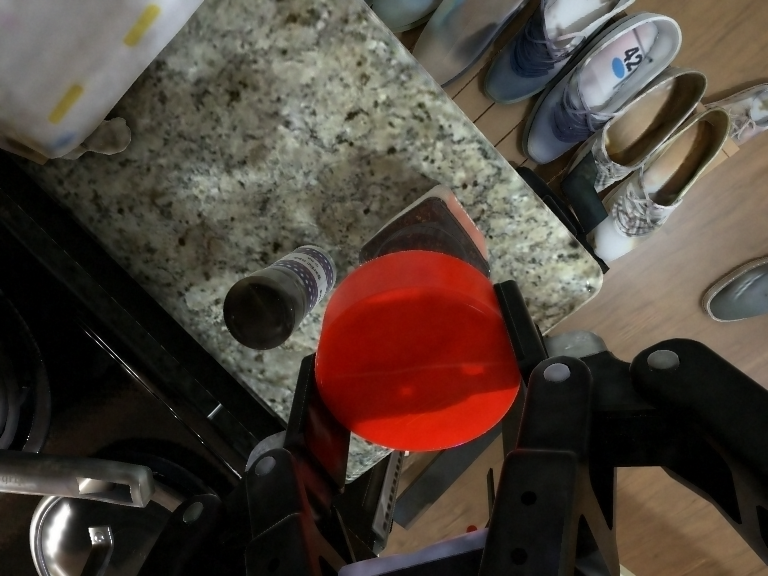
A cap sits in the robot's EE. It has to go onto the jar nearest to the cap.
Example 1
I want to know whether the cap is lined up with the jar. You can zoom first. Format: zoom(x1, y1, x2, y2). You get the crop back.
zoom(210, 160, 550, 500)
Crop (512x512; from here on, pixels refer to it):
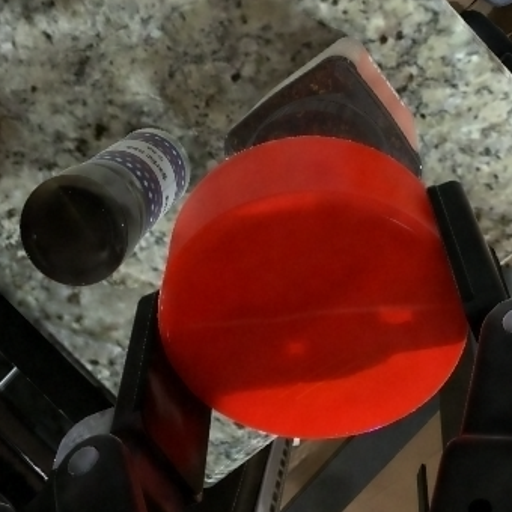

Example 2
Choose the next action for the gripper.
Swing the cap's tail end 7° left and 13° toward the top of the picture, pivoting on its leading end. Shift the cap 8 mm left and 11 mm toward the bottom of the picture. Then slide it straight on.
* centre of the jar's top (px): (312, 187)
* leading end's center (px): (308, 259)
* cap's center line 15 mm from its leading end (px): (309, 306)
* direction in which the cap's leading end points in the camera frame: [0.03, -0.49, 0.87]
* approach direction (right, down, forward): [0.16, -0.27, 0.95]
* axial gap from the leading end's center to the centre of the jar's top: 95 mm
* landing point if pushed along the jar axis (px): (338, 154)
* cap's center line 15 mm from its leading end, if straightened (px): (300, 288)
